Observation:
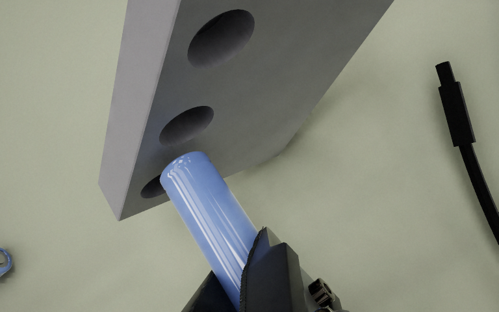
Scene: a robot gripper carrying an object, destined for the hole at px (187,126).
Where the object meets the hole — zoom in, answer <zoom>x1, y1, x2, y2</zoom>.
<zoom>20, 22, 310, 312</zoom>
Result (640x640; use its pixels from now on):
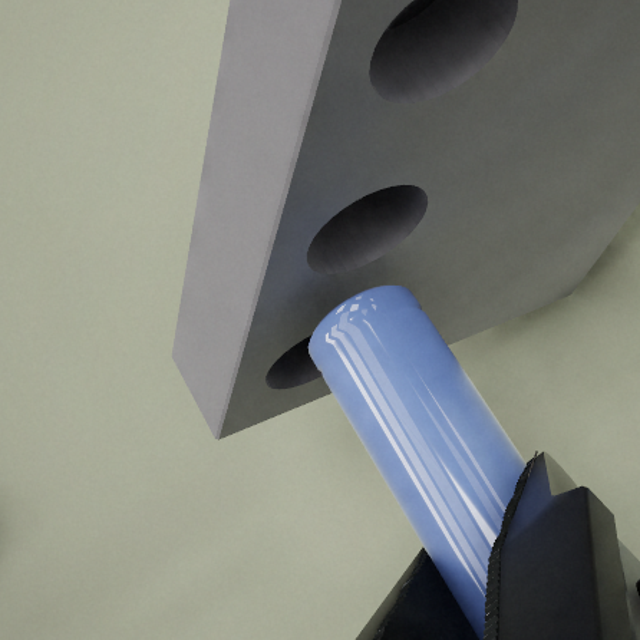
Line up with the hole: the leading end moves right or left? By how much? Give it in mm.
8.1 mm right
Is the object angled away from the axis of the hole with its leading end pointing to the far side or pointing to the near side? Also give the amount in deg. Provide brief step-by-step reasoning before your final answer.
If it were straight, the object would be seen about 68° from end-on
It's seen about 64° from end-on
Its back end leans 68 - 64 = 4° to the near side, so its leading end points to the far side
=> 4 deg to the far side
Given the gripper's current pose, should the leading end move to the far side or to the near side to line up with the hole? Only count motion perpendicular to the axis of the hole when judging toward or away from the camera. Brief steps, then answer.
Leading end at (359, 319), hole at (368, 231)
Gap along the axis ≈ 5.8 mm
Pushed straight in, it lands at (340, 289)
Its miss has a component of 35.7 px to the far side
Scale that way ≈ 2.85 px/mm
Offset = 35.7 / 2.85 = 12.5 mm
=> Near side
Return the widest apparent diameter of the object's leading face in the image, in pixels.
119
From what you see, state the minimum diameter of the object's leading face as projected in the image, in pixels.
51
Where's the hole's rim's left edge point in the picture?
(309, 267)
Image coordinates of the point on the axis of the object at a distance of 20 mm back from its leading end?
(426, 426)
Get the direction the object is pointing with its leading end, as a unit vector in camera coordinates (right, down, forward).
[-0.54, -0.76, 0.37]
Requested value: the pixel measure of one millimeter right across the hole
7.1
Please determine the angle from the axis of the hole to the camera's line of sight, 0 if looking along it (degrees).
64
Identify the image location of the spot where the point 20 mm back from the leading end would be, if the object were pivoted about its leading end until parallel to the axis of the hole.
(426, 429)
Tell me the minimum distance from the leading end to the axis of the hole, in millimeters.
14.9
